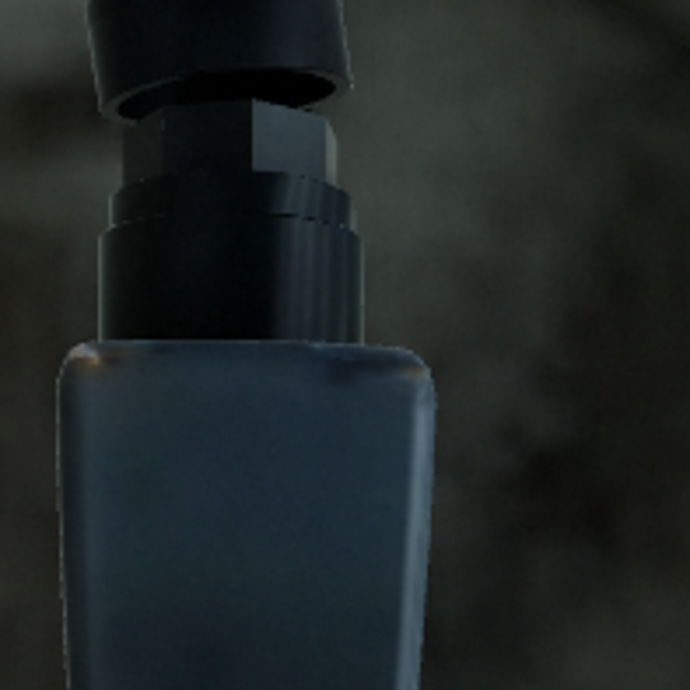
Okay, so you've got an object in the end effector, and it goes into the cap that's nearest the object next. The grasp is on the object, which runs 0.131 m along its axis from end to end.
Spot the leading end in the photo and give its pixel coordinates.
(232, 133)
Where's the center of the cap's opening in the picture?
(226, 98)
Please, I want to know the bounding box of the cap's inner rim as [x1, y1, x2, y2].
[118, 70, 336, 122]
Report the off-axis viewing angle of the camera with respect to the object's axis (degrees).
71 deg
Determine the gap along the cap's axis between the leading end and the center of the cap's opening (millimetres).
6 mm
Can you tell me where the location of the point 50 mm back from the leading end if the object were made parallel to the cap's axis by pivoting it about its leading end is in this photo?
(278, 516)
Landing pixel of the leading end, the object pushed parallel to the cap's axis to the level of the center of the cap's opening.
(226, 90)
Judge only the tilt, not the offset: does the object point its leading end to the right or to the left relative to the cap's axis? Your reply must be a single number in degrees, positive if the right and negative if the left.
7
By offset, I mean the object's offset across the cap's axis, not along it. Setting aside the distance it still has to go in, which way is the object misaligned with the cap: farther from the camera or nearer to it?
Nearer
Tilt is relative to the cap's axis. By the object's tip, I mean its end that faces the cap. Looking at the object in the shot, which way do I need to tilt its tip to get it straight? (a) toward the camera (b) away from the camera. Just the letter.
a
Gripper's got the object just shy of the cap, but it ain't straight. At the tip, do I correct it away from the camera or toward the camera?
Toward
